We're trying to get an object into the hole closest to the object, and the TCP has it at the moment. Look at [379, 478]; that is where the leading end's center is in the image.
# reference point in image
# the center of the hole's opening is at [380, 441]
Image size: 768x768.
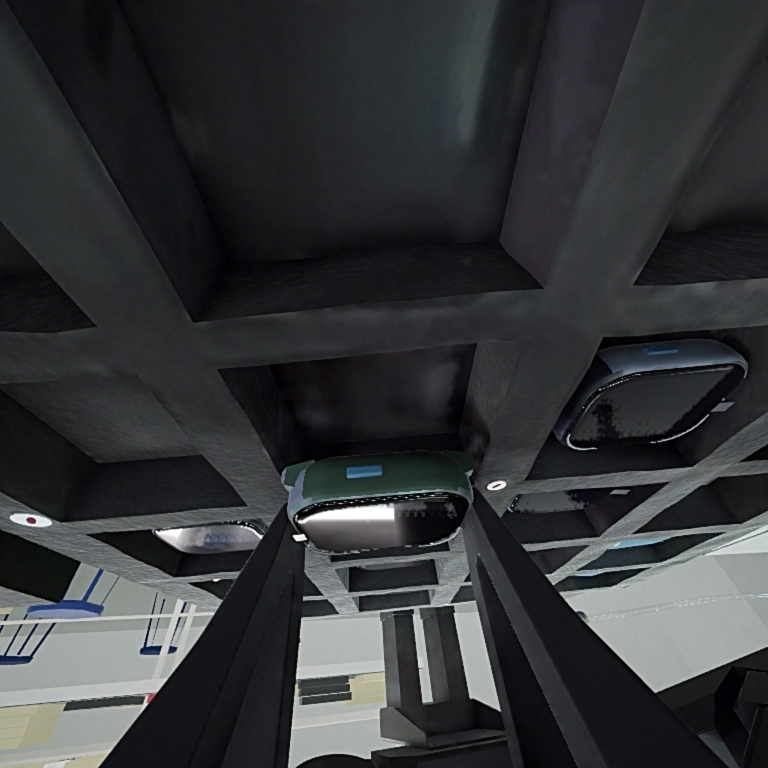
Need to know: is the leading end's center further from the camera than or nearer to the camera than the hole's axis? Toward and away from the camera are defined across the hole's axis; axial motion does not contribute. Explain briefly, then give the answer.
Leading end at [379, 478], hole at [380, 441]
Gap along the axis ≈ 1.8 mm
Pushed straight in, it lands at [378, 472]
Its miss has a component of 31.1 px further from the camera
Scale that way ≈ 1.94 px/mm
Offset = 31.1 / 1.94 = 16.0 mm
Answer: further

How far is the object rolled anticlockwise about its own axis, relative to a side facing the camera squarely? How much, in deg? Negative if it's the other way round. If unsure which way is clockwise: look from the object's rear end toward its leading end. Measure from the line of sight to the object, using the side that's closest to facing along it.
-1

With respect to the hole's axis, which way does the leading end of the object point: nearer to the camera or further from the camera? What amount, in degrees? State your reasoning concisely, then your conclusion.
If it were straight, the object would be seen about 62° from end-on
It's seen about 63° from end-on
Its rear end leans 63 - 62 = 1° further from the camera, so its leading end points nearer to the camera
Answer: nearer, 1°

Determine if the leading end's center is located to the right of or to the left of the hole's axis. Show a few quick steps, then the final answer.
Leading end at [379, 478], hole at [380, 441]
Gap along the axis ≈ 1.8 mm
Pushed straight in, it lands at [378, 472]
Its miss has a component of 3.6 px to the left
Scale that way ≈ 3.65 px/mm
Offset = 3.6 / 3.65 = 1.0 mm
Answer: left
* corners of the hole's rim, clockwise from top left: [213, 364], [525, 337], [475, 484], [295, 501]
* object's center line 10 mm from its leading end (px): [381, 513]
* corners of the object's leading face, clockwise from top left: [300, 454], [453, 442], [438, 496], [320, 506]
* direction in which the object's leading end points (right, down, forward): [-0.08, -0.72, 0.69]
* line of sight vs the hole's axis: 56°
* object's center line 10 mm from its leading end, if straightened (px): [381, 512]
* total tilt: 1°
